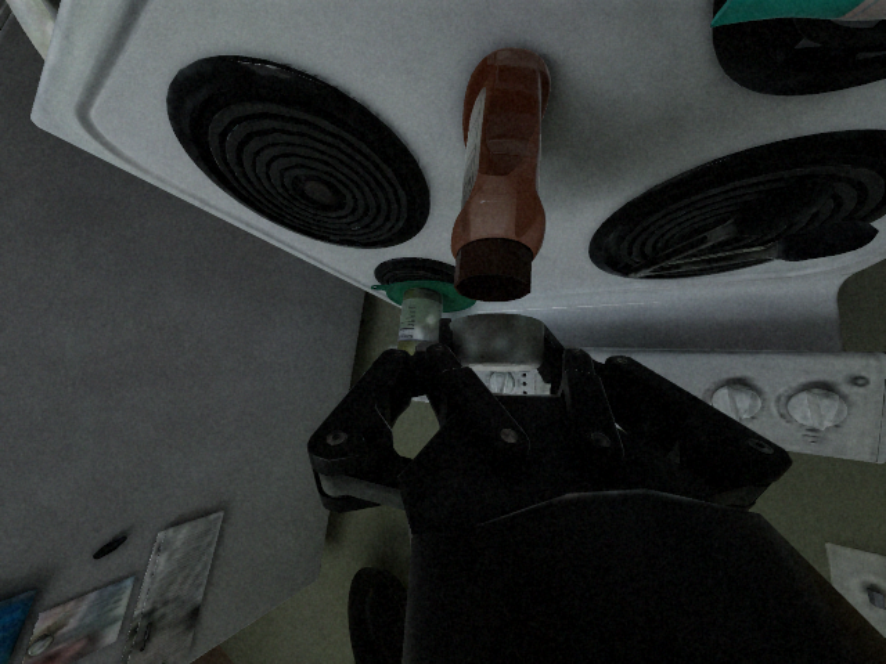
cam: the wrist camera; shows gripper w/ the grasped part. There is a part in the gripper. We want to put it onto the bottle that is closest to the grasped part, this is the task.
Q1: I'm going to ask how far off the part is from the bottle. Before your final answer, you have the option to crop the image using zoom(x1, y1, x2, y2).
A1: zoom(400, 210, 590, 400)
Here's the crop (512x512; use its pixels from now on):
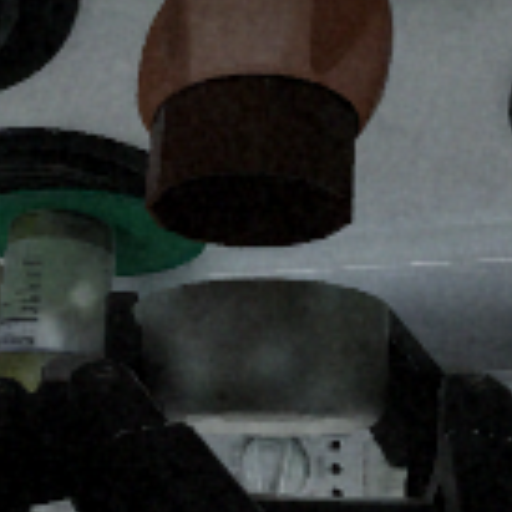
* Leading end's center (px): [255, 314]
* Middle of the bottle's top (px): [247, 215]
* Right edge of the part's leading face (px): [387, 315]
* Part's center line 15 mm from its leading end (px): [255, 382]
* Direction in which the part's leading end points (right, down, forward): [0.05, -0.97, 0.23]
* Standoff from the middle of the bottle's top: 25 mm
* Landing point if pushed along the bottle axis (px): [262, 207]
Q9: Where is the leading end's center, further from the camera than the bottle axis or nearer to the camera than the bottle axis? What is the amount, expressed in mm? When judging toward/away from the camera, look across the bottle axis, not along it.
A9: Can't tell exactly from this view: somewhere between 10 mm nearer and 0 mm. I'd look again from closer, or from another side.
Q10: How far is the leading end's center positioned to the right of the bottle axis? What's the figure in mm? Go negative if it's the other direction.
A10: +3
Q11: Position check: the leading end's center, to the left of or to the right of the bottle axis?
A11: Right
